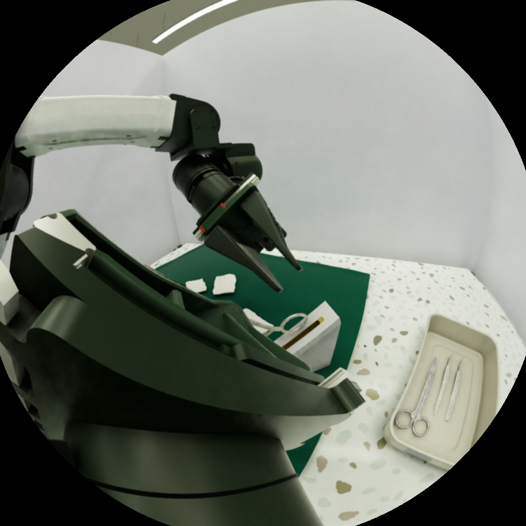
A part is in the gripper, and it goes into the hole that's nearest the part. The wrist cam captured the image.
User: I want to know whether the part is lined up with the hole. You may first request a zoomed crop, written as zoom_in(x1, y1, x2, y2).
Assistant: zoom_in(210, 290, 320, 400)
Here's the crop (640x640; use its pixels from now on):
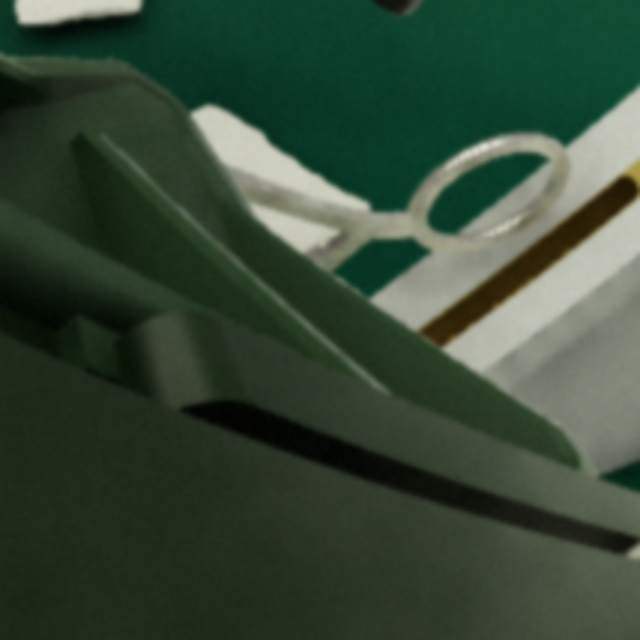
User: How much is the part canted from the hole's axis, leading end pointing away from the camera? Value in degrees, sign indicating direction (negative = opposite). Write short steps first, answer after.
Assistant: Leading end at [420, 308]
20 mm back along its center line: [354, 278]
If it were straight, that would be at [377, 303]
The difference has a component of 28.3 px away from the camera
At about 6.15 px/mm, that's 28.3 / 6.15 = 4.6 mm
Its rear end leans asin(4.6 / 20) = 13° that way, so its leading end points toward the camera
So: -13
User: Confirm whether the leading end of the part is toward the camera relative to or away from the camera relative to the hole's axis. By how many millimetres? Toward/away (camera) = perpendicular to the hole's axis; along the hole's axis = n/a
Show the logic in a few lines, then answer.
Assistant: Leading end at [420, 308], hole at [454, 320]
Gap along the axis ≈ 1.9 mm
Pushed straight in, it lands at [424, 308]
Its miss has a component of 31.8 px away from the camera
Scale that way ≈ 5.7 px/mm
Offset = 31.8 / 5.7 = 5.6 mm
So: 5.6 mm away
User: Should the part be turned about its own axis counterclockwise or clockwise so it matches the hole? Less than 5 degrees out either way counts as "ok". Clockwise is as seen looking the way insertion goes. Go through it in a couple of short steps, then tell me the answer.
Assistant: Across its leading end, its midline runs from [286, 408] to [563, 192]
Matched to the hole, that would run from [285, 407] to [564, 193]
So it's rolled about 1° counterclockwise
So: ok
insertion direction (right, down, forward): [0.41, 0.41, 0.81]
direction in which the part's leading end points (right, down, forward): [0.58, 0.53, 0.61]
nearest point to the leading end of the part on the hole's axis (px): [451, 320]
